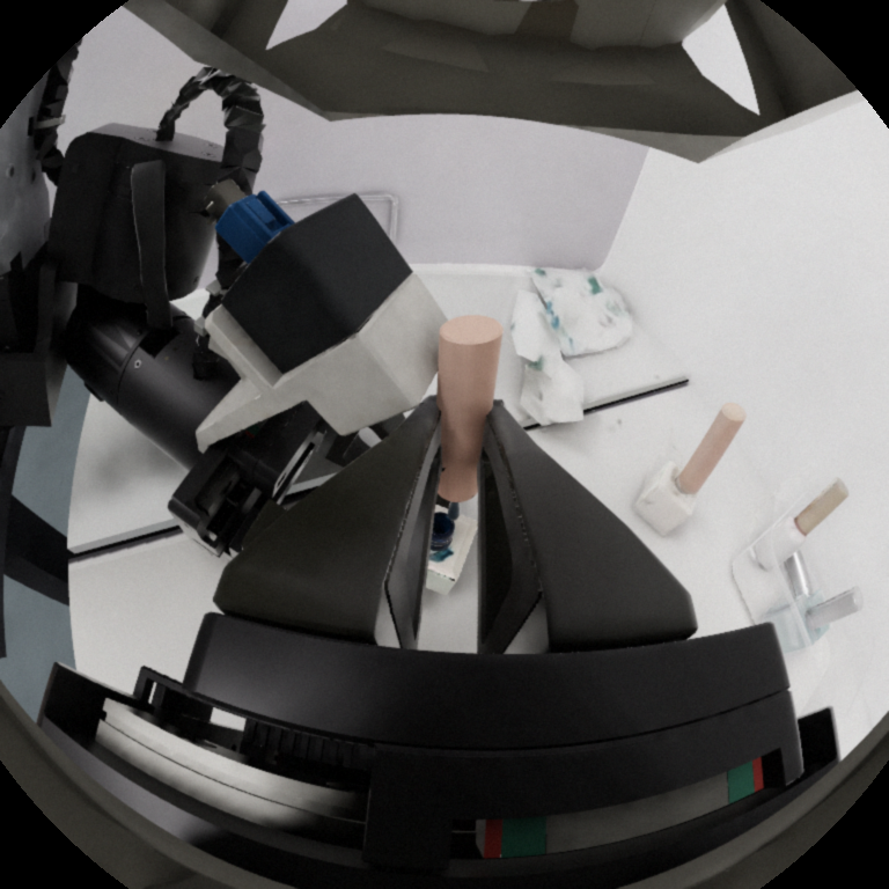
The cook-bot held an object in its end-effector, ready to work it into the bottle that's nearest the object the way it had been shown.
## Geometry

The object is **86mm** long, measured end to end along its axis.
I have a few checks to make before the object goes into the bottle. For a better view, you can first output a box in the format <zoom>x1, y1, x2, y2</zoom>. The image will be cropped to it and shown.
<zoom>380, 450, 500, 570</zoom>
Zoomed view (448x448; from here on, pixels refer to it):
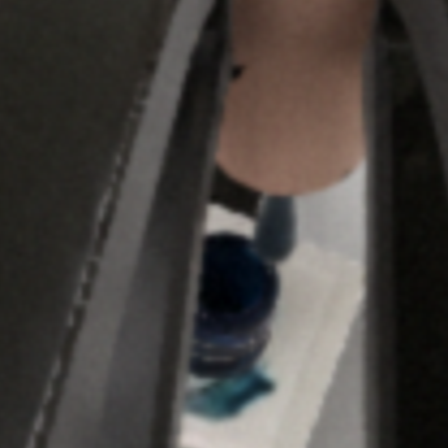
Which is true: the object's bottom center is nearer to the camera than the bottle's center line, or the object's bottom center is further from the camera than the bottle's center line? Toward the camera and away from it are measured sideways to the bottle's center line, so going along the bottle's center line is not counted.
further
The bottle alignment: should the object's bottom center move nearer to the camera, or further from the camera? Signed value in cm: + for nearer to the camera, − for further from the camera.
0.41
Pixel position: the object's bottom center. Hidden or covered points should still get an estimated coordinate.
(274, 250)
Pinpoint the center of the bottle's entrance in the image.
(227, 277)
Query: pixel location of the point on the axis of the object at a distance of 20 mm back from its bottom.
(284, 150)
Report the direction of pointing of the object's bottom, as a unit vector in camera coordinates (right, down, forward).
[-0.03, 0.62, 0.79]
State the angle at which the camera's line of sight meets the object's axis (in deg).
27 degrees
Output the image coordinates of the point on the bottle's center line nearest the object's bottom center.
(229, 271)
